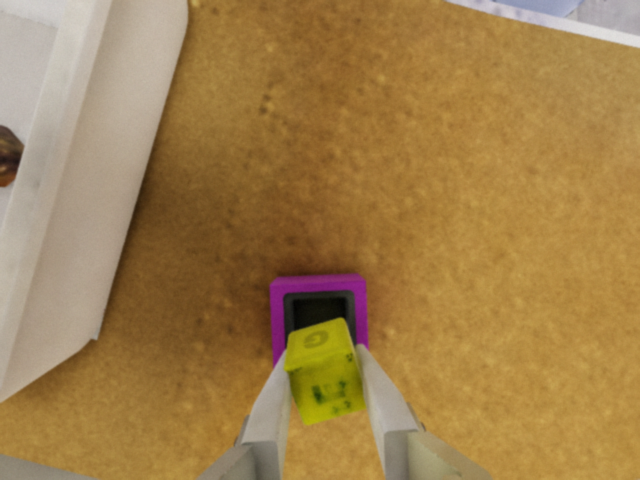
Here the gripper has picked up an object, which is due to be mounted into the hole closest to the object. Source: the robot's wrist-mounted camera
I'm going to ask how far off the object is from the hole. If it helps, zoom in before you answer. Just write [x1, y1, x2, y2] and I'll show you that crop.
[250, 280, 410, 440]
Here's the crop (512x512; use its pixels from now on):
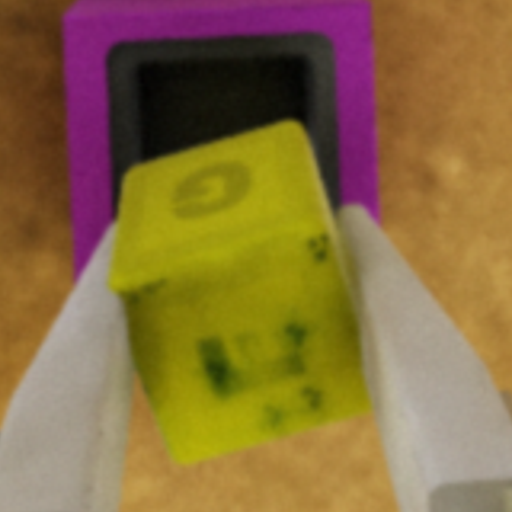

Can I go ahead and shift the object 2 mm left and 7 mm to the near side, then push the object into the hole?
Not yet. Tilt the object's back end 11° to the near side, pivoting on its leading end. Roll it 15° clockwise, as seen from its back end. Then make that move, and slide it straight in.

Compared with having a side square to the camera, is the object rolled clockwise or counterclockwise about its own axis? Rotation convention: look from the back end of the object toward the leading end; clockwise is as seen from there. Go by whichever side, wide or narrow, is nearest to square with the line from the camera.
Counterclockwise

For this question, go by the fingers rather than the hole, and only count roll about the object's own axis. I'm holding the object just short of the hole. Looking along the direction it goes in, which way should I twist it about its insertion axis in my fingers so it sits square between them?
Clockwise

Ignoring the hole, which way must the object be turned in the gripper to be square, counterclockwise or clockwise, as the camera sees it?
It must be turned clockwise in the gripper.

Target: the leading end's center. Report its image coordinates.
(237, 218)

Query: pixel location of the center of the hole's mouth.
(224, 150)

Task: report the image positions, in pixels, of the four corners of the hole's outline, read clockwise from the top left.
(127, 61), (313, 53), (321, 238), (135, 247)

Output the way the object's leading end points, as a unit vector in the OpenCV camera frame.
[-0.03, -0.20, 0.98]

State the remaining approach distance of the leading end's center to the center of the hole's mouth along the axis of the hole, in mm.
19 mm

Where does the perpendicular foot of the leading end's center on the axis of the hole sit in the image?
(225, 183)

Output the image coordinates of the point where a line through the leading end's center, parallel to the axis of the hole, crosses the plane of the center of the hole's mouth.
(235, 181)
